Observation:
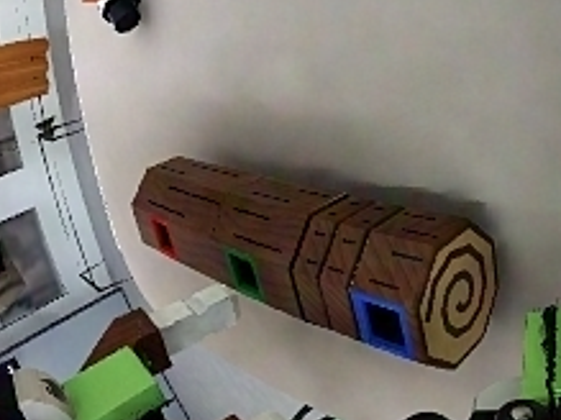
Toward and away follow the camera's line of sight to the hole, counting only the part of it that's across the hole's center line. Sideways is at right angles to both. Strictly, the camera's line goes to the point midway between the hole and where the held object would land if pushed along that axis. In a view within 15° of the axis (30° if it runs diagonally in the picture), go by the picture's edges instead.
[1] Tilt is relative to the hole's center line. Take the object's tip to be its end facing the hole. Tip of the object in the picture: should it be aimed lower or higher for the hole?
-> higher
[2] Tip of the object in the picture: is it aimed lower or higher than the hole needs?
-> lower
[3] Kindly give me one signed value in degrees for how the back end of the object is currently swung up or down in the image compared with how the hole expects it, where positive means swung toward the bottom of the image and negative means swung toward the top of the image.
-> -6°
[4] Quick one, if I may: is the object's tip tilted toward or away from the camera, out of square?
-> Toward
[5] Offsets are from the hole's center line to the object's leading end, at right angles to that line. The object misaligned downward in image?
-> Yes
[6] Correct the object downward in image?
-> No
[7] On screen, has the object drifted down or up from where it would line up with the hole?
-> Down
